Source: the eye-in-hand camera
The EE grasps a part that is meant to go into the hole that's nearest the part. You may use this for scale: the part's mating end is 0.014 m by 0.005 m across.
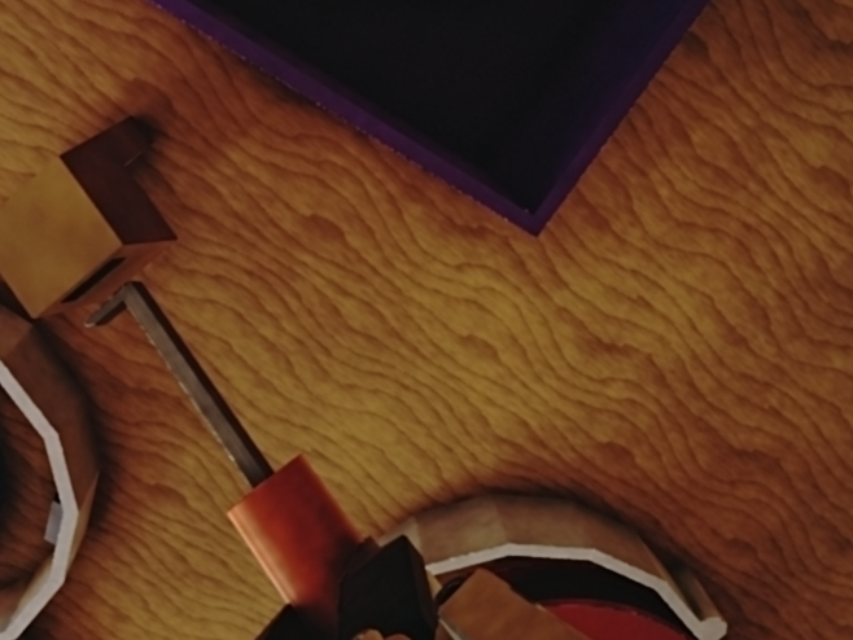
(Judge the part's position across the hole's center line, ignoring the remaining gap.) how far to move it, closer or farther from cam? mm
closer, 2.8 mm
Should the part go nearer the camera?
Yes
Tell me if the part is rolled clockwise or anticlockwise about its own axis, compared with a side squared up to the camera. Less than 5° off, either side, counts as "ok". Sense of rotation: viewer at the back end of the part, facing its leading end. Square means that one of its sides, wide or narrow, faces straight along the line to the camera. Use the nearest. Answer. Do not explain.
Anticlockwise
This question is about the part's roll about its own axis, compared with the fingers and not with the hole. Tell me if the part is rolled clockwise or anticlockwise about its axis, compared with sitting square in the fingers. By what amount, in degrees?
Anticlockwise, 6.0°
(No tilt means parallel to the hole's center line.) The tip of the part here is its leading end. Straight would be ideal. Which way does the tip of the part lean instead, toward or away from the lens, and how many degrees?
Away from the lens, 8.1°
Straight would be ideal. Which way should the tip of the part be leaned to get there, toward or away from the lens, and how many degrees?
Toward the lens, 8.1°
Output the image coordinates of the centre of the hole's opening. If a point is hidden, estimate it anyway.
(93, 280)
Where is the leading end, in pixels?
(112, 300)
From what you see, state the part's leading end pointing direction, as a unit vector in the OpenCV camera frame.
[-0.61, -0.76, 0.23]
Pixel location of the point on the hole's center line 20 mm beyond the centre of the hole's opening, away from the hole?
(148, 355)
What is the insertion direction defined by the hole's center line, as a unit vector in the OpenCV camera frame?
[-0.60, -0.79, 0.09]
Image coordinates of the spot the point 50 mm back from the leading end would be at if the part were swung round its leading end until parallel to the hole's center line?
(249, 491)
